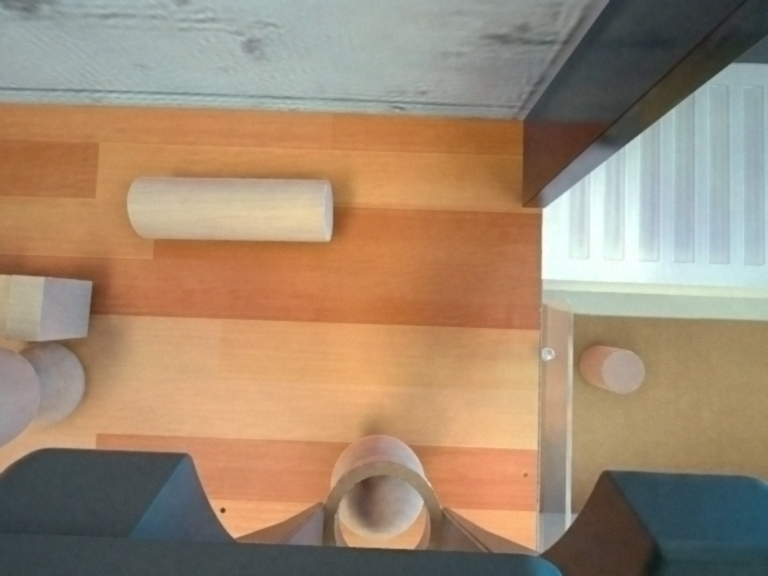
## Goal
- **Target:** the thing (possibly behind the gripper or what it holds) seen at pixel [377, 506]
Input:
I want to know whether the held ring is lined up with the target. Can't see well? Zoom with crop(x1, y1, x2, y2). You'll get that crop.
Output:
crop(310, 396, 490, 576)
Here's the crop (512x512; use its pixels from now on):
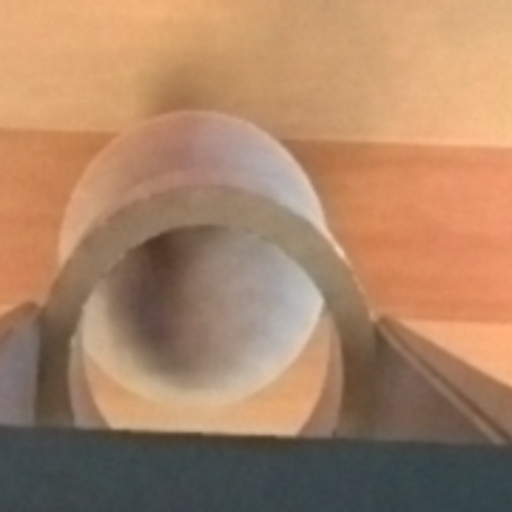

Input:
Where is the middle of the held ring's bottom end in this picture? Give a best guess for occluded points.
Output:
[206, 337]

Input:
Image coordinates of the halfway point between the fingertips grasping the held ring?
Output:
[198, 339]

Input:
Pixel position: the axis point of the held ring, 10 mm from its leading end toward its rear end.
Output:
[206, 359]

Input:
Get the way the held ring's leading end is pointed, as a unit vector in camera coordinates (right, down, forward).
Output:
[0.00, 0.26, 0.97]

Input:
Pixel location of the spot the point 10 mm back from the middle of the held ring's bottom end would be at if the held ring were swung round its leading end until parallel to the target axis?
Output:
[205, 378]

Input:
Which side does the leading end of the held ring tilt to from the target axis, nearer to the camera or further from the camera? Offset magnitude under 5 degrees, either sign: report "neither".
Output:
further

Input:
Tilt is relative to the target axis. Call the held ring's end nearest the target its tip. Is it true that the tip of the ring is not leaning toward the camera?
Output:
Yes
